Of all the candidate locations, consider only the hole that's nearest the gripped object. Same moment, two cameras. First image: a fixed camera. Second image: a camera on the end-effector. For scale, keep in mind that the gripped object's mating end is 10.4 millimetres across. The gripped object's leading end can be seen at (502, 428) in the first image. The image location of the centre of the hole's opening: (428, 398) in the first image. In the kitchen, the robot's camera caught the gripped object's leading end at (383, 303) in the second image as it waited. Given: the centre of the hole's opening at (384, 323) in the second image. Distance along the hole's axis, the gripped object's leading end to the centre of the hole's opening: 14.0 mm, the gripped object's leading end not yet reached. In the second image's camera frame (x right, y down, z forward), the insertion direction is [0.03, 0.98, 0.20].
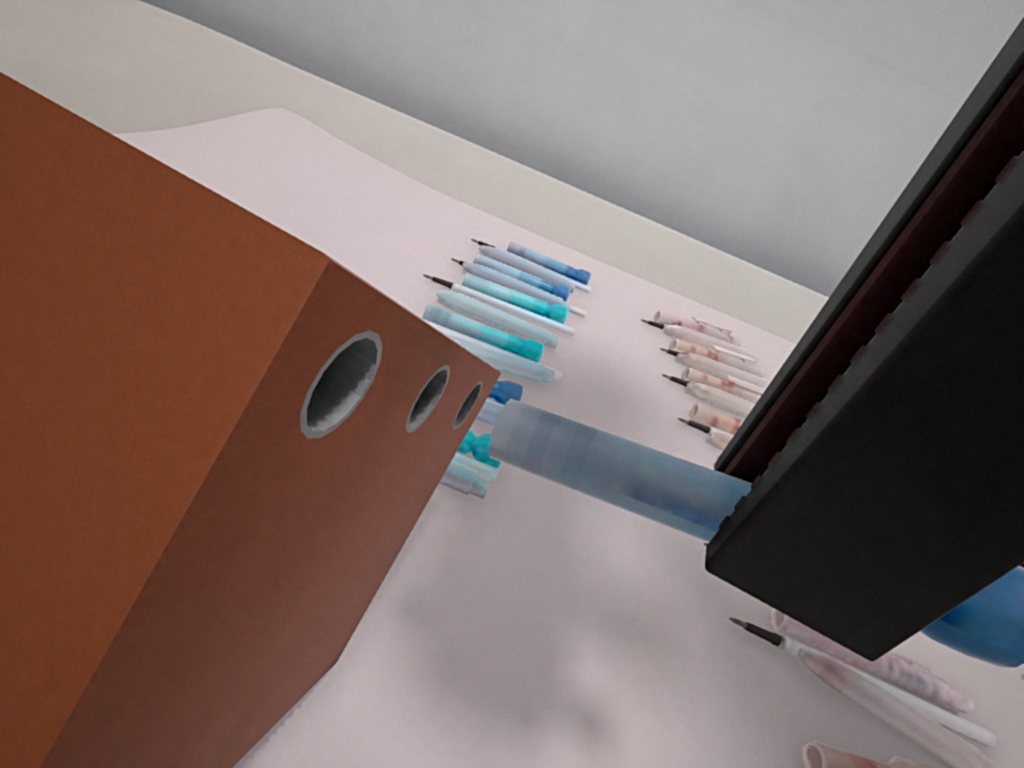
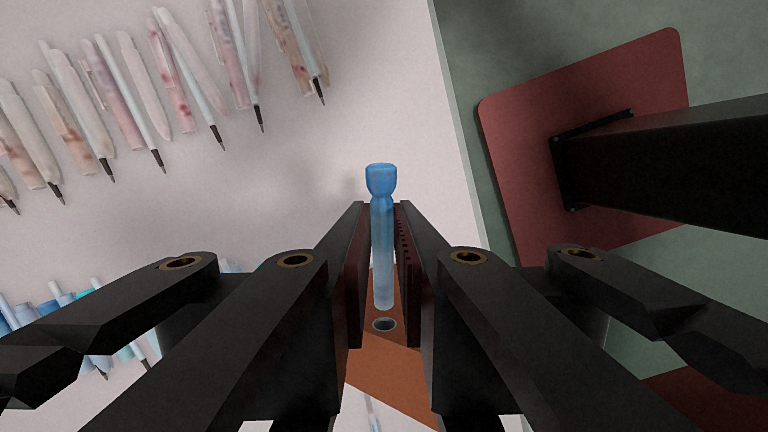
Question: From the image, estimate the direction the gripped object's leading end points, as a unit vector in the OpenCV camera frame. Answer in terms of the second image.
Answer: [0.02, 0.91, 0.40]
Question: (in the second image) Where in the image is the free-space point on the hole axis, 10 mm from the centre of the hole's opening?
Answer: (384, 307)
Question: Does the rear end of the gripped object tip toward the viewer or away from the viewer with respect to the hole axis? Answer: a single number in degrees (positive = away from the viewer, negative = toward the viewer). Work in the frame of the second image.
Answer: -12
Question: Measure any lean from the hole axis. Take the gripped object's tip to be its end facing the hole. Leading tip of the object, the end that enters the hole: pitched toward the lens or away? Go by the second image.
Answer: Away
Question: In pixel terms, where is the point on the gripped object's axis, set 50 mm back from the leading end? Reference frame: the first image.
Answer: (816, 544)
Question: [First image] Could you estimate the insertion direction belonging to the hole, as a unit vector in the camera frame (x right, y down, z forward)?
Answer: [-0.86, -0.49, 0.14]
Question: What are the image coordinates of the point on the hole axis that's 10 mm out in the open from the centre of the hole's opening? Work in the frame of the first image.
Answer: (477, 427)
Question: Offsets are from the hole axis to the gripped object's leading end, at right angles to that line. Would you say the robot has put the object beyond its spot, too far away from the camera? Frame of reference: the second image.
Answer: No
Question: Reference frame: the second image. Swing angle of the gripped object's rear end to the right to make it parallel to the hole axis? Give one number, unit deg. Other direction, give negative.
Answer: 0
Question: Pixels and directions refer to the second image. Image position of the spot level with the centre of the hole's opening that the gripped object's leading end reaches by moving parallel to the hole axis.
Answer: (384, 326)
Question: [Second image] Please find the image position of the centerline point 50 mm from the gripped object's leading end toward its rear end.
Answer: (382, 218)
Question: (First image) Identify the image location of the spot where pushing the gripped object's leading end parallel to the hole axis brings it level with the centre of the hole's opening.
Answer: (432, 387)
